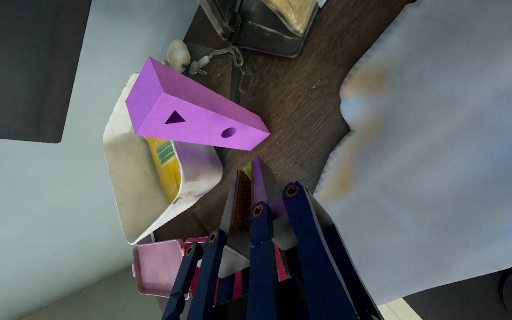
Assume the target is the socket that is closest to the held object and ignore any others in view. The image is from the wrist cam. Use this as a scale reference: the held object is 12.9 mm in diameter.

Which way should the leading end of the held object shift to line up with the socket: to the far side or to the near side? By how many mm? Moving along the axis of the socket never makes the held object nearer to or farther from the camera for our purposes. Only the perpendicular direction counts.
2.9 mm to the far side

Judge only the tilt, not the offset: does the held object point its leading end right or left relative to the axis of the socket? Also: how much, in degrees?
5° left

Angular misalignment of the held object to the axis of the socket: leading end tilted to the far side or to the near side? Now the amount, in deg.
10° to the near side

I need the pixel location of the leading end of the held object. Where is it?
x=248, y=164

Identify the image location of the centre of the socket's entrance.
x=228, y=132

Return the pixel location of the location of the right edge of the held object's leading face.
x=254, y=160

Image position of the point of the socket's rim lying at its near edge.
x=226, y=128

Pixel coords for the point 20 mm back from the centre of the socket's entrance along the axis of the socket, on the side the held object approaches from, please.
x=237, y=149

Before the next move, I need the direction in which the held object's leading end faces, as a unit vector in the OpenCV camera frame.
[-0.55, -0.82, 0.12]

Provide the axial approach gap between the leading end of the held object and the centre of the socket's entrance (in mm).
38.3

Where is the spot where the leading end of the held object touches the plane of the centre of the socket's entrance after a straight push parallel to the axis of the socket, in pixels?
x=230, y=130
